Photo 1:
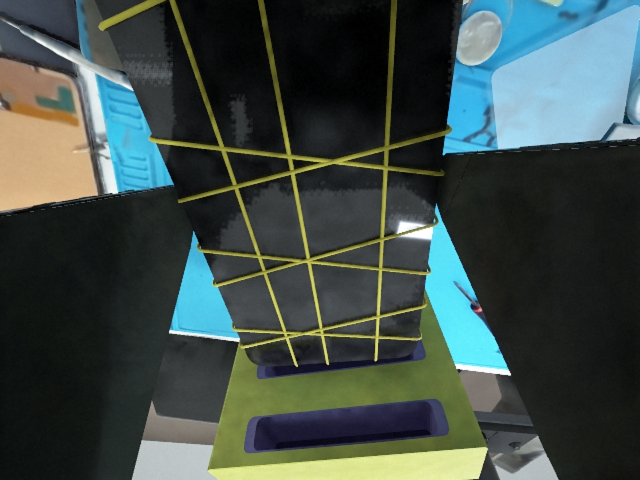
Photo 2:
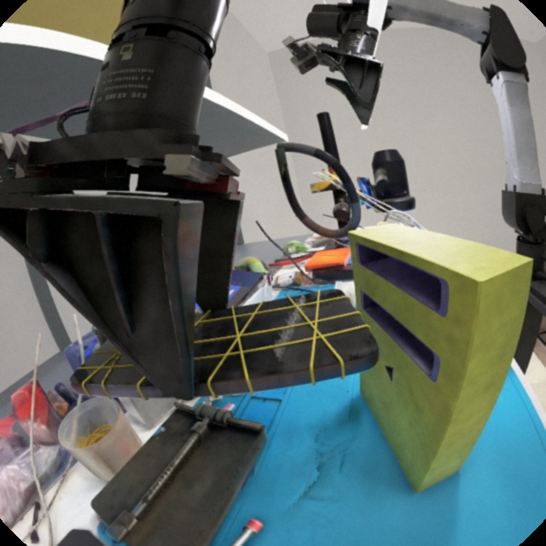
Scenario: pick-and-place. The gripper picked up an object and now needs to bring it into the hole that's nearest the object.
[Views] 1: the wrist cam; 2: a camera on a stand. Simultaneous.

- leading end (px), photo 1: (332,356)
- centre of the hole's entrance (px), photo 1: (337,356)
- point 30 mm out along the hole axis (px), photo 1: (327,320)
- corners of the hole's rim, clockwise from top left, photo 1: (267,354), (411,336), (418,359), (263,377)
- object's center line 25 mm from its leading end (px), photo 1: (327,321)
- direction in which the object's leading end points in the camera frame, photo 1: [0.11, 0.80, 0.58]
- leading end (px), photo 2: (360,317)
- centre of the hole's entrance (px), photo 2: (391,326)
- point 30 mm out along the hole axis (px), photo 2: (341,341)
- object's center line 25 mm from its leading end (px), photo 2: (313,327)
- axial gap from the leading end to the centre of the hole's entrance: 18.6 mm
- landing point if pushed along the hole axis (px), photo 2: (391,308)
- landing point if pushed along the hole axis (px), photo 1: (339,377)
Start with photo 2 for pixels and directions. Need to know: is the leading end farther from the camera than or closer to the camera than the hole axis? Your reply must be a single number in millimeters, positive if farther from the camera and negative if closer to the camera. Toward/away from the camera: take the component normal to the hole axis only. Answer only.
-6.1
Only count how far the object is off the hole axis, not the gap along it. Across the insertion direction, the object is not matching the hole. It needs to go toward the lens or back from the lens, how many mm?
Back from the lens, 6.1 mm.
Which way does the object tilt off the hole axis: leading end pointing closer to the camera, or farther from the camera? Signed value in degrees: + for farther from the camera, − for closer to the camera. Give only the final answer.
-5
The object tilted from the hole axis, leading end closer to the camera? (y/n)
yes
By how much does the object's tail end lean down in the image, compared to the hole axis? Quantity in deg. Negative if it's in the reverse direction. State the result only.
-3
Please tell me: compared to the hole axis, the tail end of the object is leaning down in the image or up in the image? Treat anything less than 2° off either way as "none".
up
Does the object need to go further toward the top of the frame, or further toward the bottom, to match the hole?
Further toward the bottom
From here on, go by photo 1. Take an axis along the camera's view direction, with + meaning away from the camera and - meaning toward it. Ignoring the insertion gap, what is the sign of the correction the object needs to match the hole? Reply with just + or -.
+
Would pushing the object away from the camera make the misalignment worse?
No
